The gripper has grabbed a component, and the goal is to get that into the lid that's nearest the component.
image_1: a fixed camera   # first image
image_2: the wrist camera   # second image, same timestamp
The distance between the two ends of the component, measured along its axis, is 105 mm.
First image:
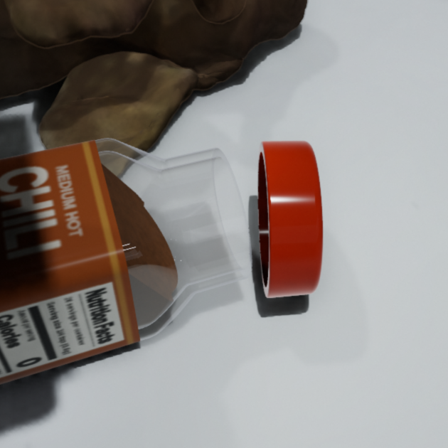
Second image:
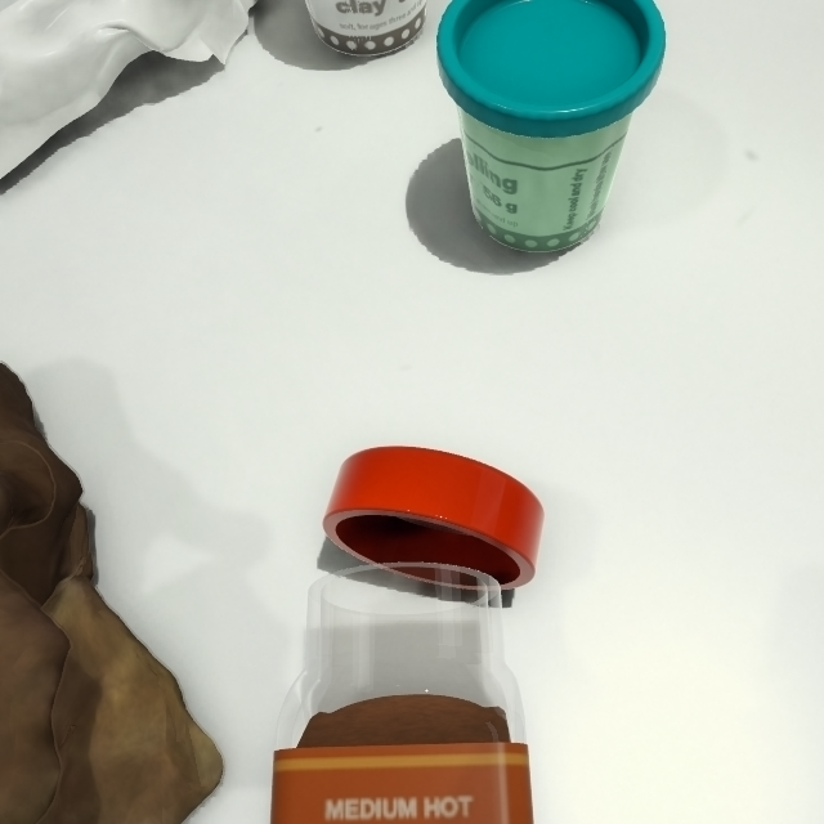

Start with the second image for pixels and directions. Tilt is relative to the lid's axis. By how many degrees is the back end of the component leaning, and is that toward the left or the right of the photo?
15°, toward the right.

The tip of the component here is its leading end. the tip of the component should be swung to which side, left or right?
right

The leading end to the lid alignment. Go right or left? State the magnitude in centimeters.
0.2 cm right

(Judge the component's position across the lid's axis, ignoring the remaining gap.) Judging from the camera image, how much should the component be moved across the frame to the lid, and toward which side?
2 mm toward the right

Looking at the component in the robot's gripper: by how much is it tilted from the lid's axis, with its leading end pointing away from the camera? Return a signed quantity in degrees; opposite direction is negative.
3
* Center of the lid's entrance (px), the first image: (263, 218)
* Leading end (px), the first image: (231, 212)
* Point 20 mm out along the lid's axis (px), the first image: (191, 222)
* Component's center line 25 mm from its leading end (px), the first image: (141, 235)
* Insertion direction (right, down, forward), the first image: [0.98, -0.03, 0.18]
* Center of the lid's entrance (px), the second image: (426, 552)
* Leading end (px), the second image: (404, 591)
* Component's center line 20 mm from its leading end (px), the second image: (405, 696)
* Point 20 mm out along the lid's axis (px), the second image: (402, 650)
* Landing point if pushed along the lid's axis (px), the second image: (414, 548)
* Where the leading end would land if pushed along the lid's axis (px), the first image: (263, 210)

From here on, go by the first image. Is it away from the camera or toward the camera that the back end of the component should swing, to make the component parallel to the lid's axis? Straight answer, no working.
Away

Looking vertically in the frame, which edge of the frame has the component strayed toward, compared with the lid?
The top edge

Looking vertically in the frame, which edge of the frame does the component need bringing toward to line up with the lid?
The bottom edge

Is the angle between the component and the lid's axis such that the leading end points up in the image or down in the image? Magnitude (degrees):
11 degrees up

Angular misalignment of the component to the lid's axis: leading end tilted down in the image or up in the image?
Up
